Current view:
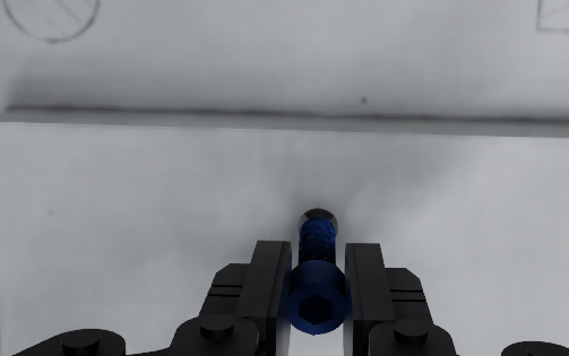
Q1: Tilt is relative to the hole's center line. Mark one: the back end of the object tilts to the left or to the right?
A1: right

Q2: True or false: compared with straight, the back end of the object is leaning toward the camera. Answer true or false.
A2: false

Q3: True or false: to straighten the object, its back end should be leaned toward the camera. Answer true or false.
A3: true
